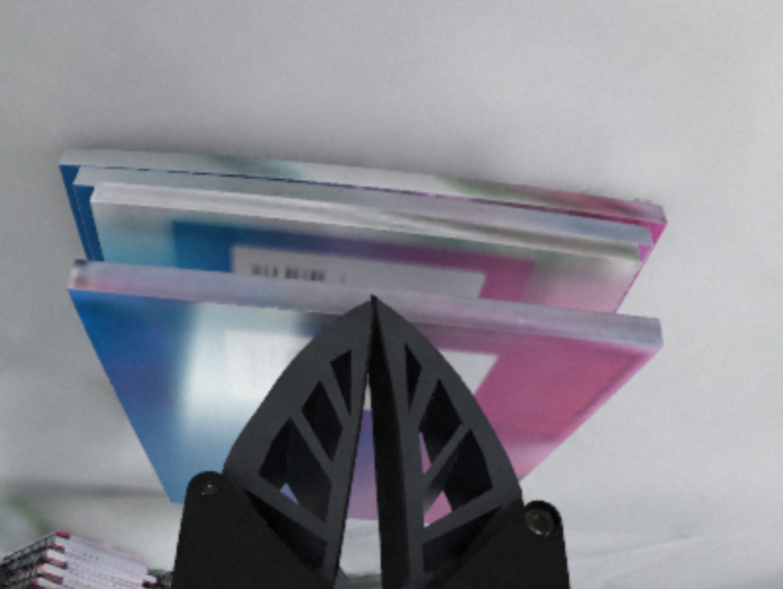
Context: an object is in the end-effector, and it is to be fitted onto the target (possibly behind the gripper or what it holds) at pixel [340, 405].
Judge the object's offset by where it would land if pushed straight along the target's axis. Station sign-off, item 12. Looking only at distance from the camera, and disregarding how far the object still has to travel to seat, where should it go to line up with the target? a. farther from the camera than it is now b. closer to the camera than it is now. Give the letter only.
a
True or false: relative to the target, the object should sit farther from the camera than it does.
True
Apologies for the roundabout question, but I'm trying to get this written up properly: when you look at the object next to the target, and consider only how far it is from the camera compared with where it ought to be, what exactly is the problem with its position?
It's too close to the camera
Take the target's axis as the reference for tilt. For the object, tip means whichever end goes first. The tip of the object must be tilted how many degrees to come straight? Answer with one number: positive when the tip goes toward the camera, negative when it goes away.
-7°
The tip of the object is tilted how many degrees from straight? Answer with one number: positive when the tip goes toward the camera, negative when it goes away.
+7°
